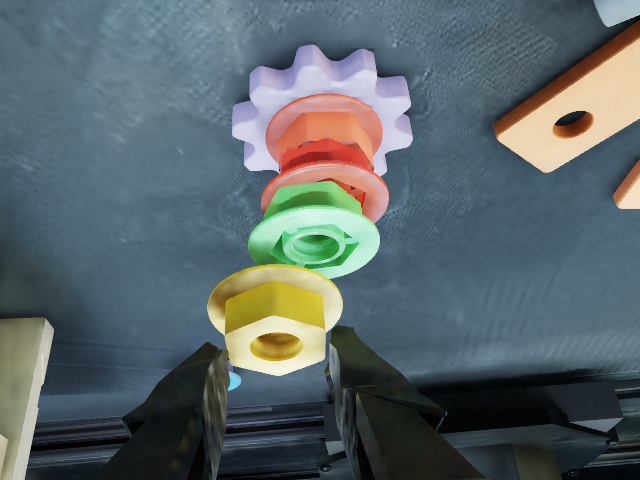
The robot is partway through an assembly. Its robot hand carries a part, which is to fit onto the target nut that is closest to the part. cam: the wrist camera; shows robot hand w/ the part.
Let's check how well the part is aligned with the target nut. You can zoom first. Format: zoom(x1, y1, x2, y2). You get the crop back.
zoom(110, 110, 480, 480)
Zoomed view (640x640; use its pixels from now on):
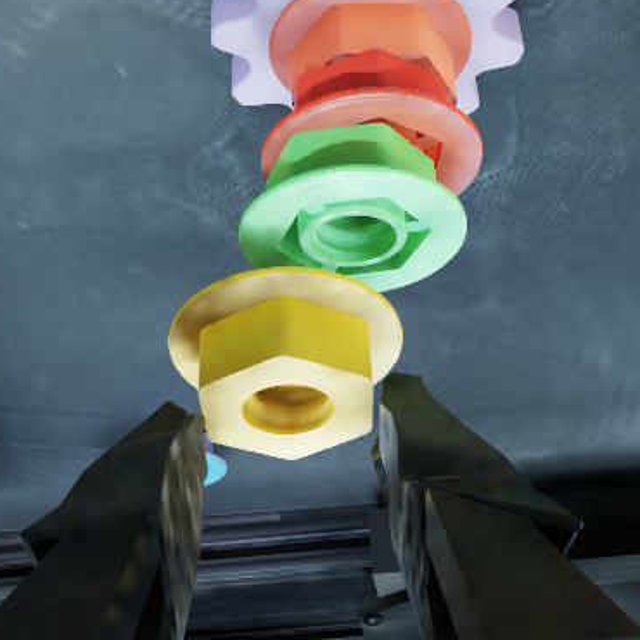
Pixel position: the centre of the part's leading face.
(286, 338)
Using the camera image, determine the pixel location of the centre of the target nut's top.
(353, 241)
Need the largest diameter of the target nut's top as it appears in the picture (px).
230 px
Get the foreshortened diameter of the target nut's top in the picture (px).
123 px
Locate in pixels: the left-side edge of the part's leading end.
(169, 344)
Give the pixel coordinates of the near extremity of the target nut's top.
(354, 173)
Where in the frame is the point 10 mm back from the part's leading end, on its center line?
(287, 395)
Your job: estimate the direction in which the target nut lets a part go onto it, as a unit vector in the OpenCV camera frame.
[-0.06, -0.84, 0.55]
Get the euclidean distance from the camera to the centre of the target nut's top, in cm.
15.6 cm
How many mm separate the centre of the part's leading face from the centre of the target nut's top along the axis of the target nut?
12.6 mm
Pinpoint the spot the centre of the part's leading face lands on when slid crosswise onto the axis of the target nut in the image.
(358, 315)
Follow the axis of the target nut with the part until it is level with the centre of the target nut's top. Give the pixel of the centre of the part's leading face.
(285, 265)
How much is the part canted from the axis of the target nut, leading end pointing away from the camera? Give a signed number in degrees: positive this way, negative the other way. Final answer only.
9
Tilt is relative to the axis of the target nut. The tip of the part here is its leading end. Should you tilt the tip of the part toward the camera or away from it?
toward
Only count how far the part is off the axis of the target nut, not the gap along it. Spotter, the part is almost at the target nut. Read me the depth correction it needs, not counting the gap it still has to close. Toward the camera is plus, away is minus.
+6.1 mm
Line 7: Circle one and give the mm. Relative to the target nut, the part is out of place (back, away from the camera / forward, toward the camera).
Back, away from the camera, 6.1 mm
